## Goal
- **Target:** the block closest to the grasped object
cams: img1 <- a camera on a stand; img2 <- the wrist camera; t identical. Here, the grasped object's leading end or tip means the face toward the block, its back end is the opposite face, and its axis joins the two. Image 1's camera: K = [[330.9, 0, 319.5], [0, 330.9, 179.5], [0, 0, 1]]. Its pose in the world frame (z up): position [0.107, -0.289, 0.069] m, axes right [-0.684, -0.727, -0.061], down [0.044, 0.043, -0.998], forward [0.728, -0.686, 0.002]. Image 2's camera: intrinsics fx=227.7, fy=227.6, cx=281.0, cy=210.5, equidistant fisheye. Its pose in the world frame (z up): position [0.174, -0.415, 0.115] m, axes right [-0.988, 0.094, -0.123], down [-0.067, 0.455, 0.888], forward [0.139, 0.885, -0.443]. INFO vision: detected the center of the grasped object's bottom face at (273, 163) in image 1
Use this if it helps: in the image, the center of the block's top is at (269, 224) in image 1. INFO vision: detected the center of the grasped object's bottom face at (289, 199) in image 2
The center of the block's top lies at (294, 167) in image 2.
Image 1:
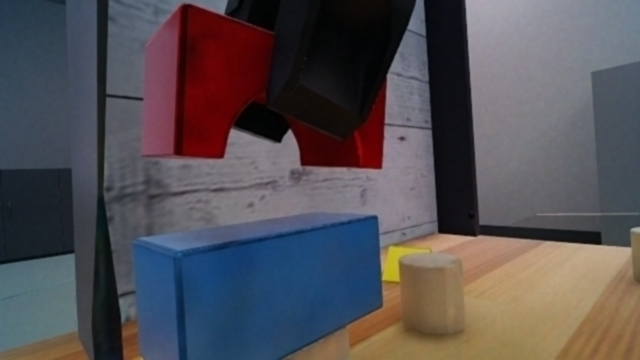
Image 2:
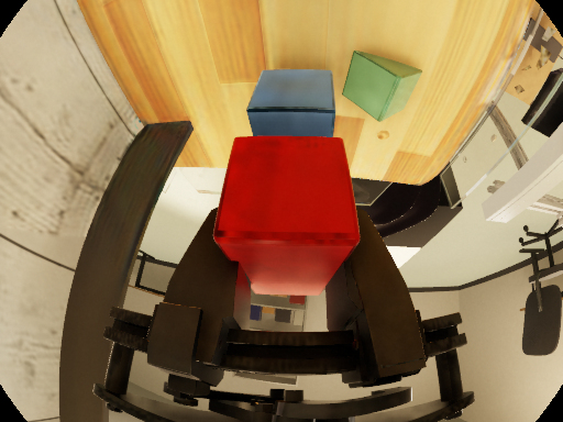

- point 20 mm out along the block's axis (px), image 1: (265, 151)
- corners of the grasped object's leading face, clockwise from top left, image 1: (140, 156), (175, 156), (384, 169), (322, 167)
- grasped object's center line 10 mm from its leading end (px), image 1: (274, 127)
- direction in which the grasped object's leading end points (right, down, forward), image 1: [-0.05, 1.00, 0.02]
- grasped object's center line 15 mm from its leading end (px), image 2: (288, 237)
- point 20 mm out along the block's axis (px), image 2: (289, 210)
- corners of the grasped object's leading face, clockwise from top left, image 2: (233, 136), (344, 136), (319, 234), (258, 233)
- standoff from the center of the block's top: 16.7 mm
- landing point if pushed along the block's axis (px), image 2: (293, 163)
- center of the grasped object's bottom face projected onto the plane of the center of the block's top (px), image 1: (276, 223)
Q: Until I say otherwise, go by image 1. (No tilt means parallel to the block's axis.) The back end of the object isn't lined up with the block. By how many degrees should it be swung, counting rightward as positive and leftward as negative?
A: -6°
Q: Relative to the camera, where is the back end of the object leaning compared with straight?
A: Toward the camera
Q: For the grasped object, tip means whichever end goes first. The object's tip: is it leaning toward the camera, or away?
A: away
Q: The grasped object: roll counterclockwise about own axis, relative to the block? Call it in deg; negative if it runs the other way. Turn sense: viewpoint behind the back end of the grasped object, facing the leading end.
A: -3
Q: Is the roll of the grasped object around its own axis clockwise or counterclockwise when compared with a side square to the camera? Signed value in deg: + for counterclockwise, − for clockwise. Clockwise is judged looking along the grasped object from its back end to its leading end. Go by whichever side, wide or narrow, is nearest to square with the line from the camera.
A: 32
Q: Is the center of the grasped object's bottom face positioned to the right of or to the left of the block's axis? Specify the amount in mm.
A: 2.0 mm right
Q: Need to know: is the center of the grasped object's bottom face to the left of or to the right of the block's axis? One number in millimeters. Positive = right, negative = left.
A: 2.0
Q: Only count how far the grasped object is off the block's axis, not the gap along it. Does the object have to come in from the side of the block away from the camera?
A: Yes
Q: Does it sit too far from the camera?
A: Yes.
